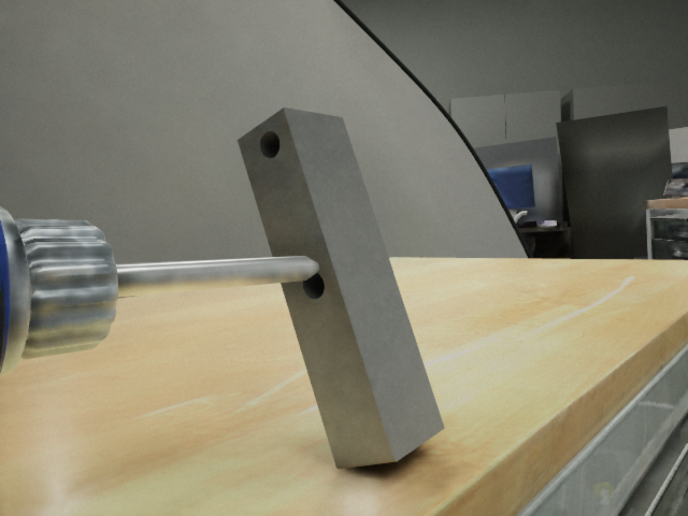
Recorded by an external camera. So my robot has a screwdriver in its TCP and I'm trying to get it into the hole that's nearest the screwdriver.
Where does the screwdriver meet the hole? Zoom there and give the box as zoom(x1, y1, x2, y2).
zoom(200, 180, 380, 360)
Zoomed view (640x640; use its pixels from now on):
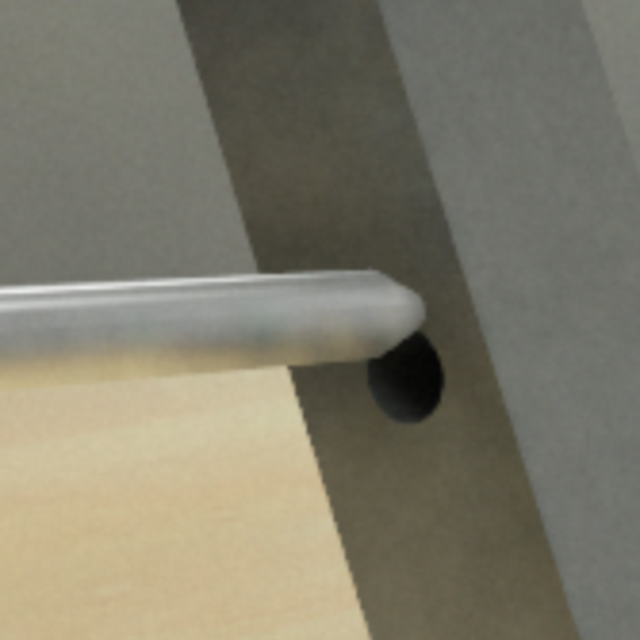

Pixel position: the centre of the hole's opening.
(404, 375)

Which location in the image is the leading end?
(410, 311)

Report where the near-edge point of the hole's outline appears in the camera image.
(442, 369)

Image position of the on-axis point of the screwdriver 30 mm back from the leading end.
(60, 333)

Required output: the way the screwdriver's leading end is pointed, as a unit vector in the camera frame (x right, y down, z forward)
[0.68, -0.03, 0.73]

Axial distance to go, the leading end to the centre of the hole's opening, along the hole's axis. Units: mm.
3.3 mm

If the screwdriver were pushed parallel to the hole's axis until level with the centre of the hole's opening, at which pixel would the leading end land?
(438, 307)

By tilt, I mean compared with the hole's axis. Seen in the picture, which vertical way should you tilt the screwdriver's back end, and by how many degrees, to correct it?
Down, 4.1°

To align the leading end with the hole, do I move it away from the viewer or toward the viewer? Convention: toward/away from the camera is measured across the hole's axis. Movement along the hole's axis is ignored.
Away

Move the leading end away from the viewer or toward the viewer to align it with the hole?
Away

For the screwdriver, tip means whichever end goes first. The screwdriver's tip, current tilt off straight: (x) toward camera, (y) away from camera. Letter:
x

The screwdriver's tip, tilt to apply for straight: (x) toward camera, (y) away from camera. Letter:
y
